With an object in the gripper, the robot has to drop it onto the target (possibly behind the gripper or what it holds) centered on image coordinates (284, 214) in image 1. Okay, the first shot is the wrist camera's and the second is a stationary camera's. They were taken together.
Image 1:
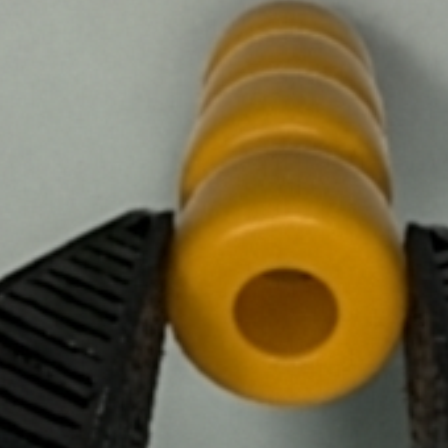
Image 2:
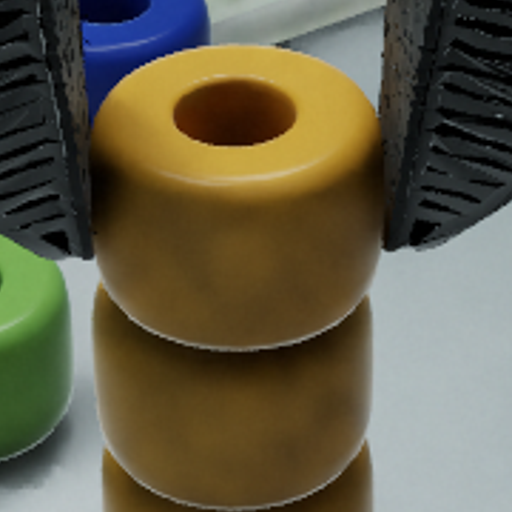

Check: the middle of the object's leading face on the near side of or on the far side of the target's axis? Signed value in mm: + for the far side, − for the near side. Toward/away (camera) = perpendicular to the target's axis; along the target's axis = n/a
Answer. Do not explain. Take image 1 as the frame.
2.5
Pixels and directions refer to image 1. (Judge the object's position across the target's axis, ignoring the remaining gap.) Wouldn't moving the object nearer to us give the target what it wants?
Yes
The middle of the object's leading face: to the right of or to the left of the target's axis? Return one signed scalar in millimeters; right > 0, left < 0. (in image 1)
0.7
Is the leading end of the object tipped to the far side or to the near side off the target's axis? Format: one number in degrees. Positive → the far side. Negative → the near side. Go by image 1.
0
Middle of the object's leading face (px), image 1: (288, 240)
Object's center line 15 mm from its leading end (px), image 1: (286, 297)
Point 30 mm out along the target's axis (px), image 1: (277, 336)
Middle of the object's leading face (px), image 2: (237, 276)
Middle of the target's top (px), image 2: (230, 280)
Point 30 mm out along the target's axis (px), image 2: (223, 21)
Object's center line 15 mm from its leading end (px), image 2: (235, 147)
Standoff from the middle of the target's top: 2.4 mm
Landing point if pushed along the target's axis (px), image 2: (238, 295)
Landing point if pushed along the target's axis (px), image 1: (289, 232)
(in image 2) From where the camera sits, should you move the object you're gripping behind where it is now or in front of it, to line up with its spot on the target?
Behind
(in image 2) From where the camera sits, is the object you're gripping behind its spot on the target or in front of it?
In front
